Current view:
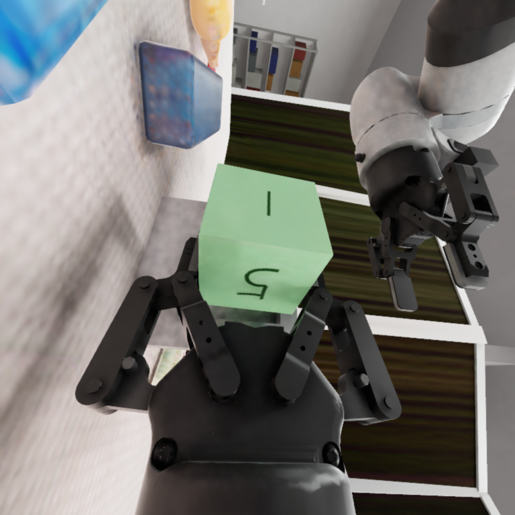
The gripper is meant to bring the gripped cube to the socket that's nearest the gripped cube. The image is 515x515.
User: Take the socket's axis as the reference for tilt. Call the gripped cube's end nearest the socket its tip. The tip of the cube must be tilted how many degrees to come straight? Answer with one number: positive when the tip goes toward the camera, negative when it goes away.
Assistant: -14°
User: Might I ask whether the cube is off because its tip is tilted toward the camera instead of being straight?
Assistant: Yes
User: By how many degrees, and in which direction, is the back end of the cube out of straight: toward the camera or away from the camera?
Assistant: 14°, away from the camera
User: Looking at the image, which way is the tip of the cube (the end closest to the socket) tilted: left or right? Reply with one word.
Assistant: left
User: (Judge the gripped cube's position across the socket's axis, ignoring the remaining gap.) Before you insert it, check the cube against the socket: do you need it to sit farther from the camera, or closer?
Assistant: Closer
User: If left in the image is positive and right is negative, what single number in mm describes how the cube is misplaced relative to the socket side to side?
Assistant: -5.4 mm
